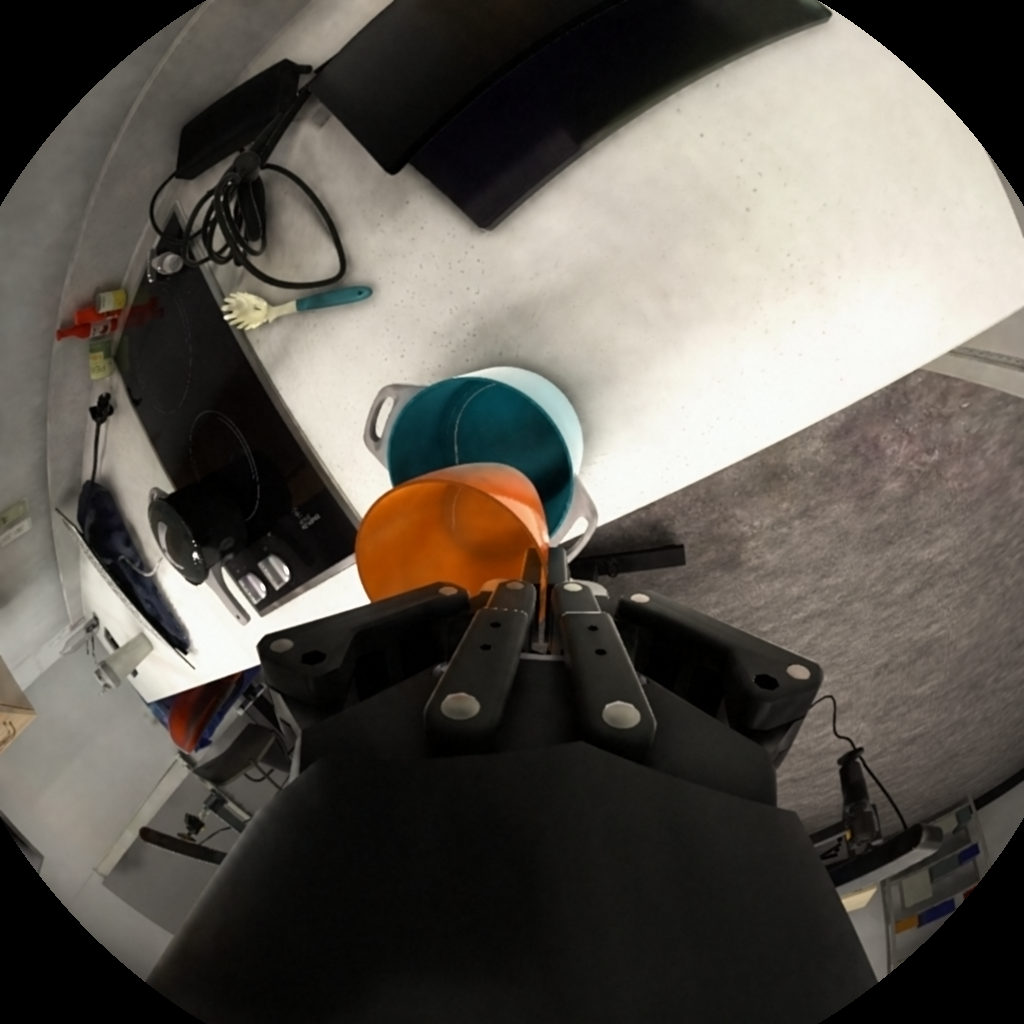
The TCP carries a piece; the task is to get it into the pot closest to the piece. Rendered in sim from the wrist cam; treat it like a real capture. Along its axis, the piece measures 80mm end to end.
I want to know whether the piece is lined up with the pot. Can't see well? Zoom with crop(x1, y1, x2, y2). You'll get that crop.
crop(320, 210, 750, 640)
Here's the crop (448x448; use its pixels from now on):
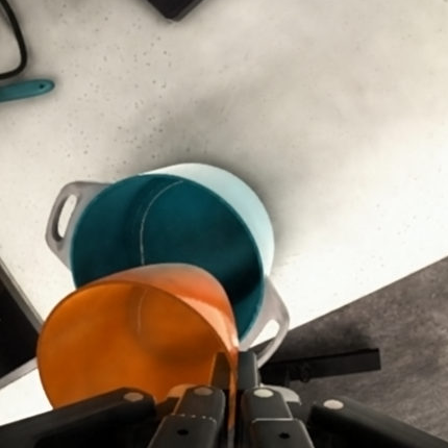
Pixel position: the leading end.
[183, 308]
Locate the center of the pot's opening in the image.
[159, 277]
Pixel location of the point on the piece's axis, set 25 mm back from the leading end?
[170, 327]
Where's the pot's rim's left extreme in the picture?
[72, 269]
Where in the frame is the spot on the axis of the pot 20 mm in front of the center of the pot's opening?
[146, 291]
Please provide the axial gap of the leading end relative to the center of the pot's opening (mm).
11.0
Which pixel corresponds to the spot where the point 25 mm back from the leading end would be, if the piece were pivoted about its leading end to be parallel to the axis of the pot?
[167, 331]
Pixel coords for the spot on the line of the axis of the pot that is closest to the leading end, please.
[152, 285]
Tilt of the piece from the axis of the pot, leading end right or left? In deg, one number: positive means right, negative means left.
-3
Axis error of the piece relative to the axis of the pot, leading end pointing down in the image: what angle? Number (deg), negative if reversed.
+5
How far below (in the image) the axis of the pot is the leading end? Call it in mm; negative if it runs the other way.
+11.5
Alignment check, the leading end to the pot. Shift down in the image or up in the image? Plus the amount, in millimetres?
11.5 mm up
